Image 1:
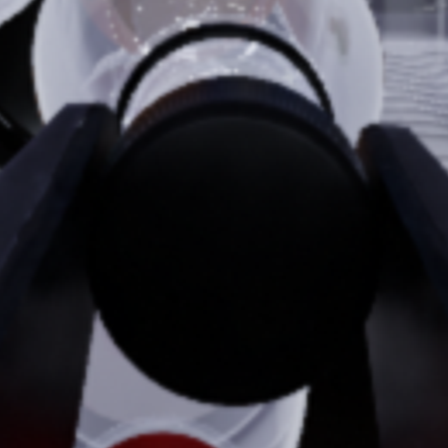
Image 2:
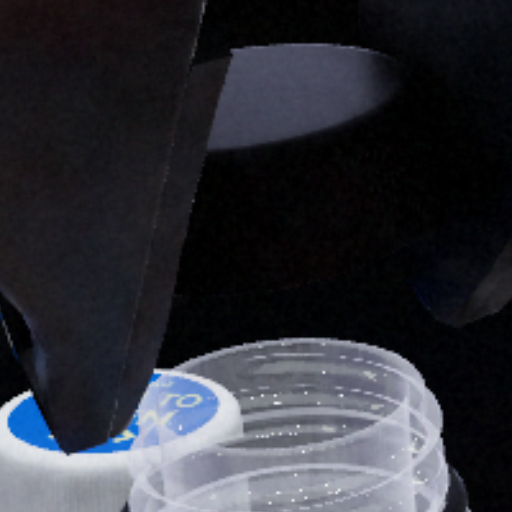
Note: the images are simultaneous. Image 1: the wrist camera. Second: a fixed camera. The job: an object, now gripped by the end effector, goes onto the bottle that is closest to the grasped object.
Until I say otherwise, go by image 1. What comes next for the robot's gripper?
Tilt the object's back end 4 deg right, pivoting on its leading end. Then guide it straight on.
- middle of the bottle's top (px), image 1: (228, 166)
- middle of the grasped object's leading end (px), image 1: (233, 214)
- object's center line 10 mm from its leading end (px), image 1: (233, 250)
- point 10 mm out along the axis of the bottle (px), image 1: (234, 195)
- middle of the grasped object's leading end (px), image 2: (261, 224)
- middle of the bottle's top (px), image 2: (282, 392)
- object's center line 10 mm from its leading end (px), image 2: (243, 112)
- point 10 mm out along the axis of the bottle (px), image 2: (272, 285)
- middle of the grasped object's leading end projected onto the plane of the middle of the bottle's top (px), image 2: (276, 393)
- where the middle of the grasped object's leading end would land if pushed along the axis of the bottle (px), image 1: (224, 166)
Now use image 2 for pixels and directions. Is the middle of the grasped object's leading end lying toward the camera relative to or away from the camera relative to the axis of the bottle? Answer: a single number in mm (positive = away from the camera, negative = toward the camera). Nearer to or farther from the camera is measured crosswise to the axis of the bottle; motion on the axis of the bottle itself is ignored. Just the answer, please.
-0.2
